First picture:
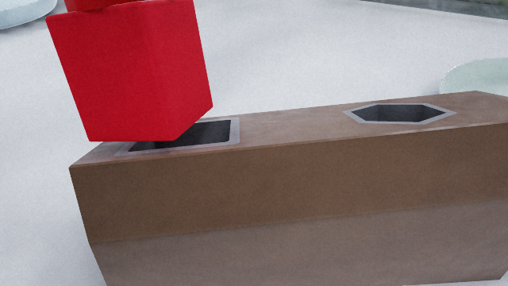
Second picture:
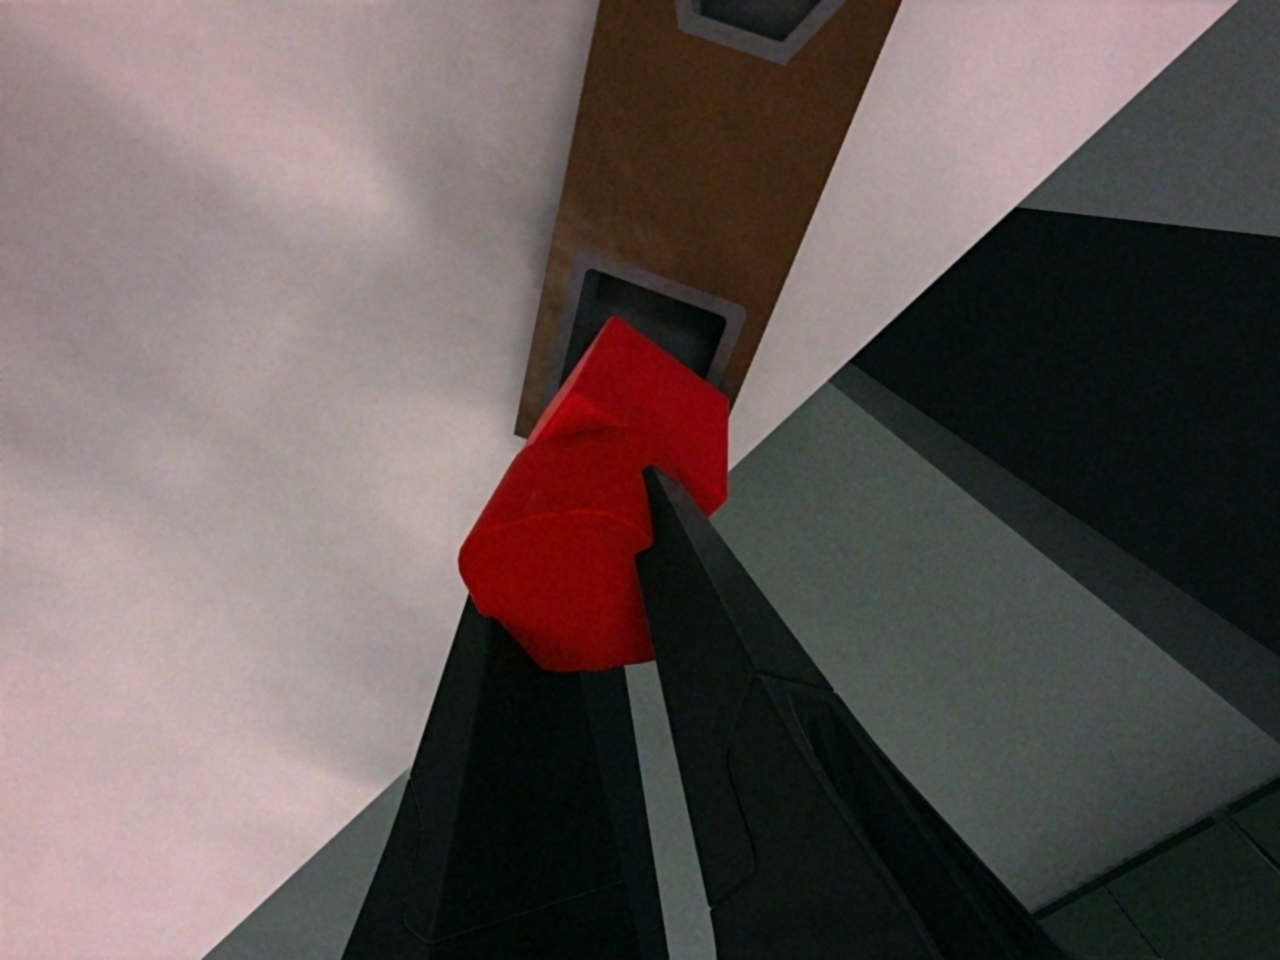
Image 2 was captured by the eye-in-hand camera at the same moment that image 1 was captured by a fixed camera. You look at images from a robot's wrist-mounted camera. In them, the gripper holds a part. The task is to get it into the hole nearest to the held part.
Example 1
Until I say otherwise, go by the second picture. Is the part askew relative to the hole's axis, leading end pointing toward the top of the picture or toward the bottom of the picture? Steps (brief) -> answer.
Leading end at (632, 409)
50 mm back along its center line: (585, 558)
If it were straight, that would be at (550, 534)
The difference has a component of 21.8 px toward the bottom of the picture
At about 5.53 px/mm, that's 21.8 / 5.53 = 3.9 mm
Its back end leans asin(3.9 / 50) = 4° that way, so its leading end points toward the top of the picture
Final answer: Up
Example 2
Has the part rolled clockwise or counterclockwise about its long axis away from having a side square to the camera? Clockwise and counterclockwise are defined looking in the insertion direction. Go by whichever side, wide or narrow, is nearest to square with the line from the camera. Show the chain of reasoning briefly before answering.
Across its leading end, its midline runs from (574, 368) to (687, 447)
Square to the camera, that would run from (565, 387) to (698, 430)
So it's rolled about 19° clockwise
Final answer: Clockwise
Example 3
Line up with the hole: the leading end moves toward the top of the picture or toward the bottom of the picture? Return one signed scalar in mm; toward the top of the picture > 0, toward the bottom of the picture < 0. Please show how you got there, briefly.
Leading end at (632, 409), hole at (636, 361)
Gap along the axis ≈ 5.5 mm
Pushed straight in, it lands at (638, 400)
Its miss has a component of 39.2 px toward the bottom of the picture
Scale that way ≈ 4.26 px/mm
Offset = 39.2 / 4.26 = 9.2 mm
Final answer: 9.2
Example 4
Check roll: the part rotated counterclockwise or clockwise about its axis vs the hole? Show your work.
Across its leading end, its midline runs from (574, 368) to (687, 447)
Matched to the hole, that would run from (565, 388) to (698, 430)
So it's rolled about 19° clockwise
Final answer: Clockwise
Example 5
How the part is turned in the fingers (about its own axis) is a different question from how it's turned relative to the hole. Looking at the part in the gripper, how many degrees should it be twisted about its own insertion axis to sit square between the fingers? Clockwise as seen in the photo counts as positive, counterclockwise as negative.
21°
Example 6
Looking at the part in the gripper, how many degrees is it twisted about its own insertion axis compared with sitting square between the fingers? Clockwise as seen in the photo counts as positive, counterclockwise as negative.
-21°
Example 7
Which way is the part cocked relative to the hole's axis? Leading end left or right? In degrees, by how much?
Left, 6°
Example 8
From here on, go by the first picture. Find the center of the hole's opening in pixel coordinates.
(185, 133)
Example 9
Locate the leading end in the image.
(155, 122)
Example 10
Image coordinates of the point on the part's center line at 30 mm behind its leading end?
(130, 29)
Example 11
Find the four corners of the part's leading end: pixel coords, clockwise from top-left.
(87, 142), (142, 109), (214, 106), (174, 141)
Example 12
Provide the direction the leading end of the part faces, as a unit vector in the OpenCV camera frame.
[0.13, 0.91, 0.40]
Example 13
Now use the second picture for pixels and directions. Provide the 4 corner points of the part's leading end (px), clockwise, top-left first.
(613, 312), (731, 399), (648, 490), (539, 418)
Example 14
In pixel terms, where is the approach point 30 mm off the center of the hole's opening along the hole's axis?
(596, 411)
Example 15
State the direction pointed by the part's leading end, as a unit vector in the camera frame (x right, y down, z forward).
[0.13, -0.55, 0.83]
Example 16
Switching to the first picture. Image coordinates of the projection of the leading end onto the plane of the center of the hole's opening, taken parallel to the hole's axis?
(158, 138)
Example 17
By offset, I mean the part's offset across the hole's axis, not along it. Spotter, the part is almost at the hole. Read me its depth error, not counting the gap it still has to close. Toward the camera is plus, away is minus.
+1.0 mm
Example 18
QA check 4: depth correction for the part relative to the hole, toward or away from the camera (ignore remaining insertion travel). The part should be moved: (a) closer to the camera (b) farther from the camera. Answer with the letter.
b
